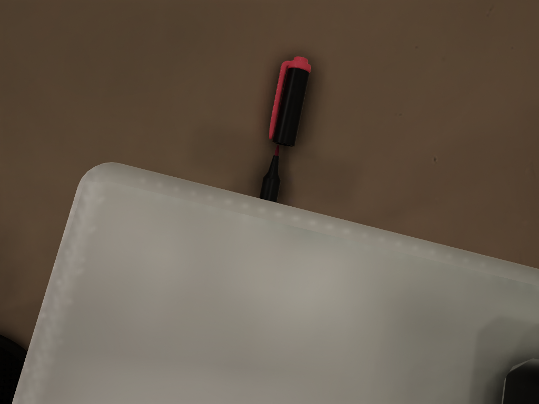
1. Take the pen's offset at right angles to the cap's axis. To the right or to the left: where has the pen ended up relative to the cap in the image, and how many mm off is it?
To the left, 2.2 mm

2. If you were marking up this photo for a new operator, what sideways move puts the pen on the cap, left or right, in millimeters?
Right, 2.2 mm

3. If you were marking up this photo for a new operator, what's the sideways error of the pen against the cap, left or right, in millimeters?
Left, 2.2 mm
